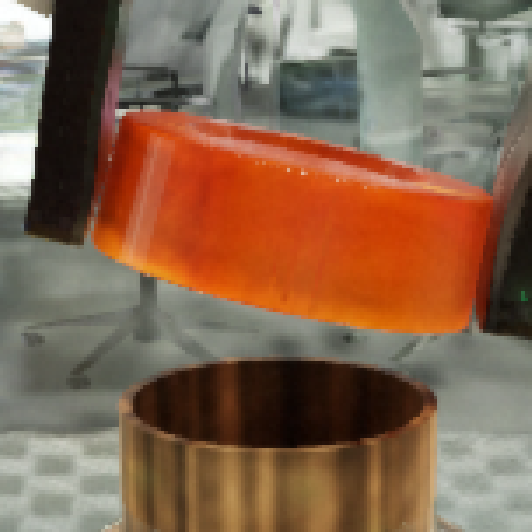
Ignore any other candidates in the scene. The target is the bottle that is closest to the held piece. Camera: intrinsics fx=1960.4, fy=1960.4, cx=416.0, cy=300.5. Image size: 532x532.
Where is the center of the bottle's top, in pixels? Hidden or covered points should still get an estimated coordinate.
(280, 399)
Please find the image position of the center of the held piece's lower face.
(281, 280)
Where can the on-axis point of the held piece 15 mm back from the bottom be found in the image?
(310, 153)
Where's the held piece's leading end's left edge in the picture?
(90, 238)
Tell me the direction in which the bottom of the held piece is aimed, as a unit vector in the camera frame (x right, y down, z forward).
[-0.23, 0.96, 0.15]
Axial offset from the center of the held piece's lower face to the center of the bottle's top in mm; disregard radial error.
14.3 mm
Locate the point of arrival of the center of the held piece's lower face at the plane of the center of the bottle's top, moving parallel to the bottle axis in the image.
(281, 398)
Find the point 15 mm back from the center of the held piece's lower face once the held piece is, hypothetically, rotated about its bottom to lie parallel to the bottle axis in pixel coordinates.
(280, 152)
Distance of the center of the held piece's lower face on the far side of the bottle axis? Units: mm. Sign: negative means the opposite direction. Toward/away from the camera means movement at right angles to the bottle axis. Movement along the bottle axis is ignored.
+0.5
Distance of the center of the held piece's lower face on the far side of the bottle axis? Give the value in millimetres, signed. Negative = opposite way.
+0.5
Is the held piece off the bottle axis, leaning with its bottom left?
Yes
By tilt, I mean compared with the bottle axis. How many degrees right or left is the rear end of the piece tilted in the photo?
13° right.
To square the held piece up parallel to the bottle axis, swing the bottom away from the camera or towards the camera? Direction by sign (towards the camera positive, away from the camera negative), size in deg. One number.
-5
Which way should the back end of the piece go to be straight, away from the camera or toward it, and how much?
Toward the camera, 5 degrees.
